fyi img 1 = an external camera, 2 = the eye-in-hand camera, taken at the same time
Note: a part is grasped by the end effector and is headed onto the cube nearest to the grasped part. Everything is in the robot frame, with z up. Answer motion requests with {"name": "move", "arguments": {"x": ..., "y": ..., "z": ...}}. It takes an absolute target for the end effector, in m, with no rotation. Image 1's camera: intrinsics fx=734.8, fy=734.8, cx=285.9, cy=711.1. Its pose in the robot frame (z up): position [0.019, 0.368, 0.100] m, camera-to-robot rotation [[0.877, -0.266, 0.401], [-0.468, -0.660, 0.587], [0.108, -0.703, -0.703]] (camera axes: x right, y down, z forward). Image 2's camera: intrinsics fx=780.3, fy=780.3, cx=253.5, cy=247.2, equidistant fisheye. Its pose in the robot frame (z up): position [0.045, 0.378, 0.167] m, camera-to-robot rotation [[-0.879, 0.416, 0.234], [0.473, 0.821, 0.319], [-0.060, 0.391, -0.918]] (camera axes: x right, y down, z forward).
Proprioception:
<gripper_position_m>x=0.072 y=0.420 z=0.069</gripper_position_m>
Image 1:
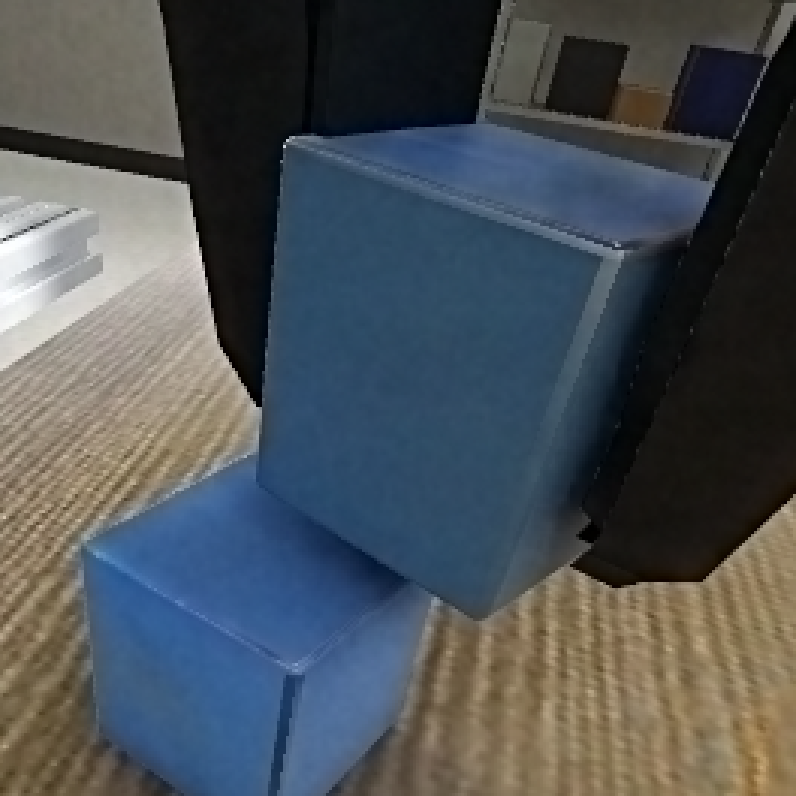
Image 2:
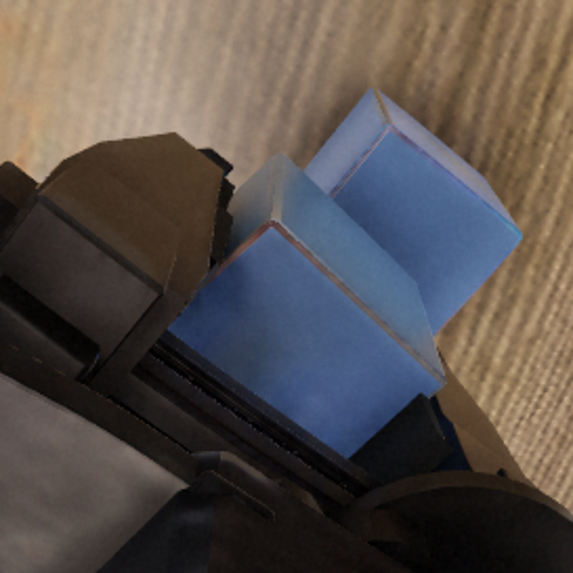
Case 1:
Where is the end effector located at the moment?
x=0.072 y=0.420 z=0.069
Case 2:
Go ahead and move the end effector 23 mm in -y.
{"name": "move", "arguments": {"x": 0.072, "y": 0.397, "z": 0.069}}
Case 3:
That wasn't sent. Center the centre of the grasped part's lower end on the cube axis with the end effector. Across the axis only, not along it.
{"name": "move", "arguments": {"x": 0.055, "y": 0.427, "z": 0.069}}
